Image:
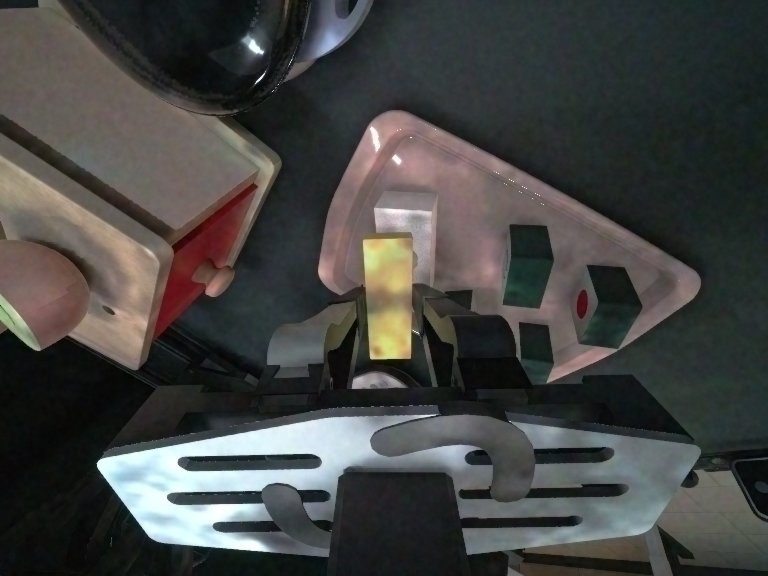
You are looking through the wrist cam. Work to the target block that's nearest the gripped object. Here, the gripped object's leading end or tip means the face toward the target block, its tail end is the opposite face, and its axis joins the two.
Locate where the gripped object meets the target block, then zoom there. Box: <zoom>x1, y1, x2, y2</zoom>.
<zoom>300, 200, 470, 370</zoom>
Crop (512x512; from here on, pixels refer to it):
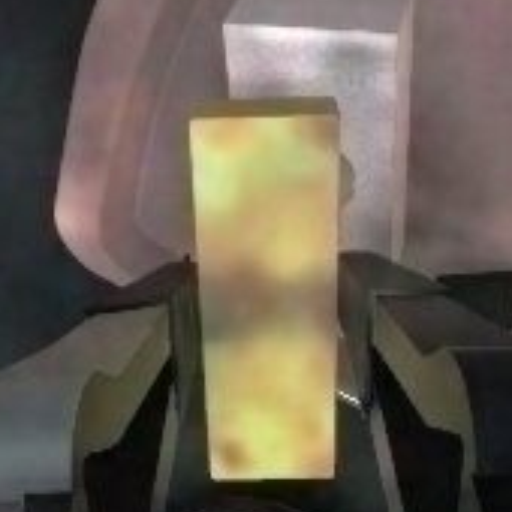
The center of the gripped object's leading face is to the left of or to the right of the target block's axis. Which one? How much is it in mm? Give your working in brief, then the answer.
Leading end at [268, 290], target block at [310, 179]
Gap along the axis ≈ 35.9 mm
Pushed straight on, it lands at [310, 178]
Its miss has a component of 1.1 px left
Scale that way ≈ 4.67 px/mm
Offset = 1.1 / 4.67 = 0.2 mm
Answer: 0.2 mm left
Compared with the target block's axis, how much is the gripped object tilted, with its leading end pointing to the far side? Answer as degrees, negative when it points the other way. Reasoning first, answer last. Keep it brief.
Leading end at [268, 290]
10 mm back along its center line: [269, 318]
If it were straight, that would be at [254, 327]
The difference has a component of 11.0 px to the near side
At about 3.79 px/mm, that's 11.0 / 3.79 = 2.9 mm
Its tail end leans asin(2.9 / 10) = 17° that way, so its leading end points to the far side
Answer: 17
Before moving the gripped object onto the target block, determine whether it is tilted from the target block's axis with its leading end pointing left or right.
left
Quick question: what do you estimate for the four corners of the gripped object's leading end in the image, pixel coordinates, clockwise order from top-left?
[192, 99], [336, 96], [331, 447], [212, 449]
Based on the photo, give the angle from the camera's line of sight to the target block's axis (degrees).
38
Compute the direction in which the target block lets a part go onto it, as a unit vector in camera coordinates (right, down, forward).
[0.26, -0.65, 0.72]
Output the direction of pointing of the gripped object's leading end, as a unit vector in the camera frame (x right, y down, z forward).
[0.01, -0.48, 0.88]
